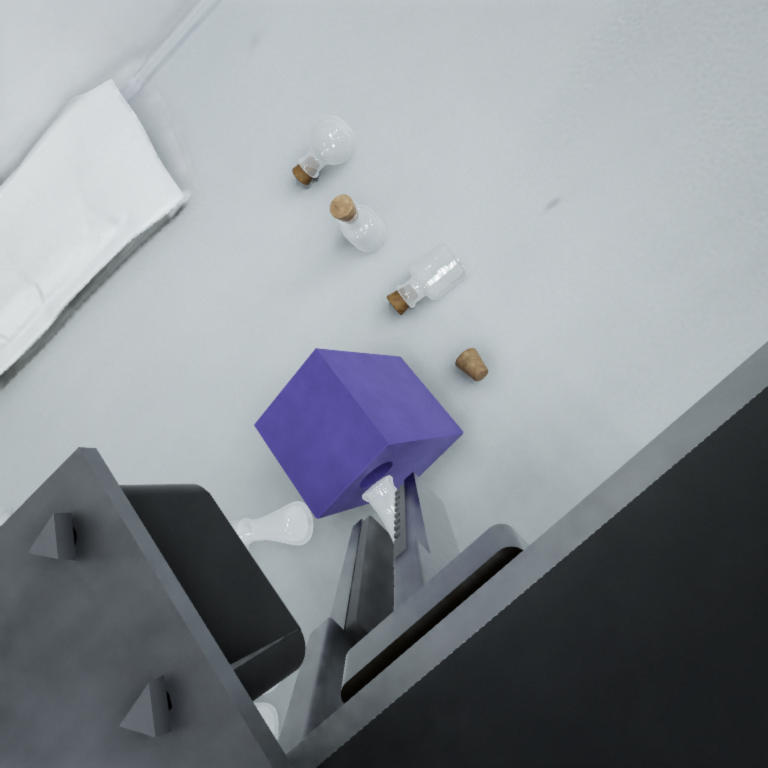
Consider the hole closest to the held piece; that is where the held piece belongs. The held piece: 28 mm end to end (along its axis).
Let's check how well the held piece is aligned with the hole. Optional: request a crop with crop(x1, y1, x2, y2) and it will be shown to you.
crop(330, 430, 430, 530)
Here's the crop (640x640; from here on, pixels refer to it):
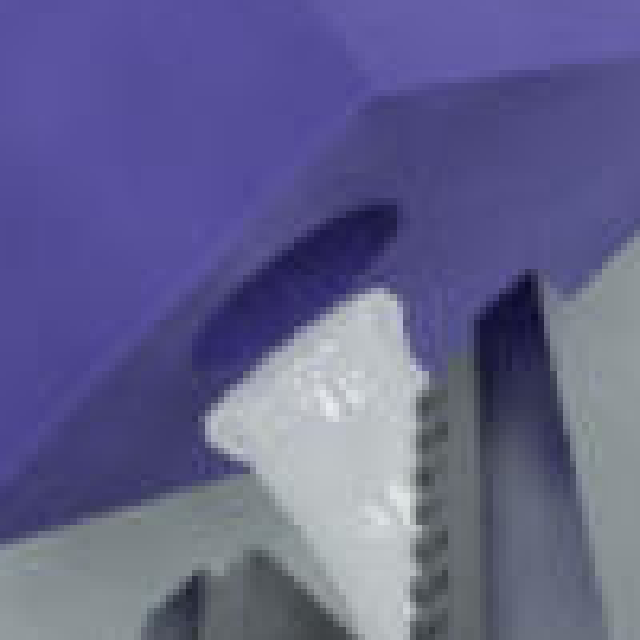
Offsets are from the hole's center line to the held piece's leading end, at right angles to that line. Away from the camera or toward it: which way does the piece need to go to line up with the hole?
away
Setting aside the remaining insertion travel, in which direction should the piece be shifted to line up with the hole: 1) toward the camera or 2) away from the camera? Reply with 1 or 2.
2
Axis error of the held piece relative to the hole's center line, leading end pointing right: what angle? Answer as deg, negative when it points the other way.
-0.2
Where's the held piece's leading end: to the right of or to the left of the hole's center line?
Left
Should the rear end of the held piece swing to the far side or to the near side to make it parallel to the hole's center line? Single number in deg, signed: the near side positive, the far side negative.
7.0
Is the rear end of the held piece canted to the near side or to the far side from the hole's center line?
Far side
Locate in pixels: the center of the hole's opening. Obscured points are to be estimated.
(294, 287)
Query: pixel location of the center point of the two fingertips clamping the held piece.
(433, 549)
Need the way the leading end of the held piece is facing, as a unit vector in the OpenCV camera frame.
[-0.60, -0.76, 0.26]
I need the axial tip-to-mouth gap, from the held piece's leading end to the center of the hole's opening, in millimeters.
3 mm
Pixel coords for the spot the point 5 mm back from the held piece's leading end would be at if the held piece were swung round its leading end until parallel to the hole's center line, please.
(356, 442)
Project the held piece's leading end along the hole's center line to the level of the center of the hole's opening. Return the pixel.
(249, 295)
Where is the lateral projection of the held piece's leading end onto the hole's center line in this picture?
(335, 342)
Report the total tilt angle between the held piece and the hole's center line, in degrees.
7.0°
